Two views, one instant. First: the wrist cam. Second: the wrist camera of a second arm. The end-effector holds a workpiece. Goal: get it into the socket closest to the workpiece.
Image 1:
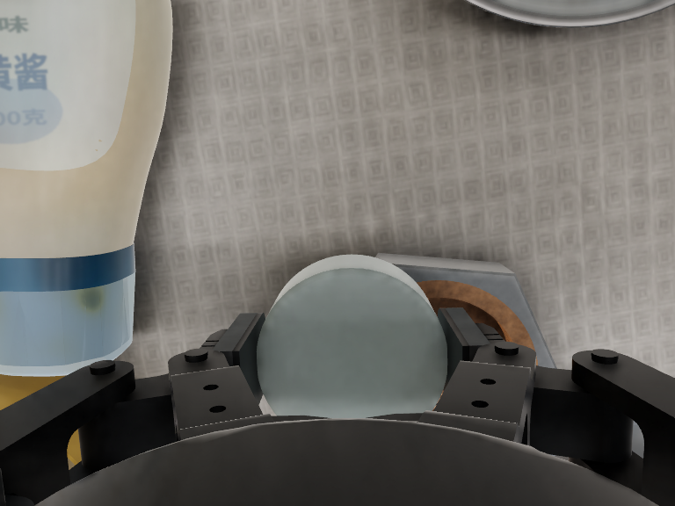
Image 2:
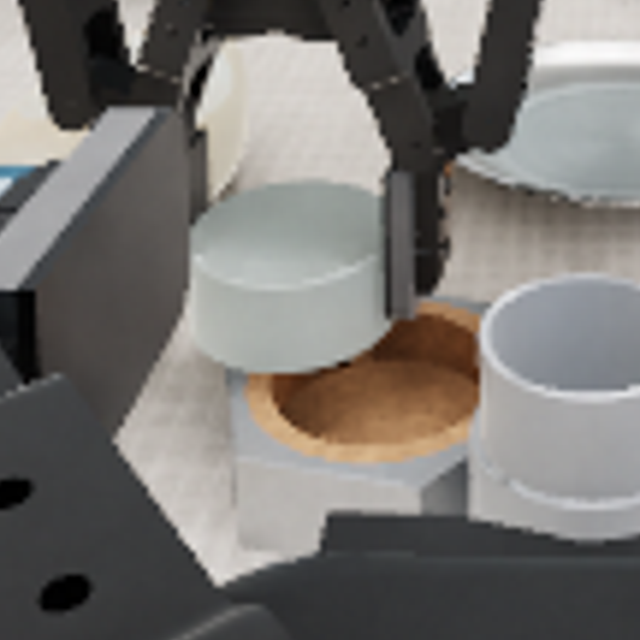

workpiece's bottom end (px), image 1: (351, 337)
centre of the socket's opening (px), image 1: (436, 379)
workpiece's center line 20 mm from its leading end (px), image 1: (351, 360)
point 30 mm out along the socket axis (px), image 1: (452, 422)
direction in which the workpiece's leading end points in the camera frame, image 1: [0.03, -0.17, 0.99]
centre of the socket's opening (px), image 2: (383, 373)
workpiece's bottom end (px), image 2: (296, 311)
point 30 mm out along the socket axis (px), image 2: (380, 251)
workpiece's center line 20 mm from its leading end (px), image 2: (293, 235)
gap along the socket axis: 4.4 mm
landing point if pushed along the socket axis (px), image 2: (296, 327)
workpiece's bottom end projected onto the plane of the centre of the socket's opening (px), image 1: (351, 333)
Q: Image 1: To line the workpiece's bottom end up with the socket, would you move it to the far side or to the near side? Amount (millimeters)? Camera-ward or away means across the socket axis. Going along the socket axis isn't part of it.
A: far side, 20.3 mm
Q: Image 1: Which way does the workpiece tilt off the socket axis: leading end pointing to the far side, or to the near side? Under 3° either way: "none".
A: none
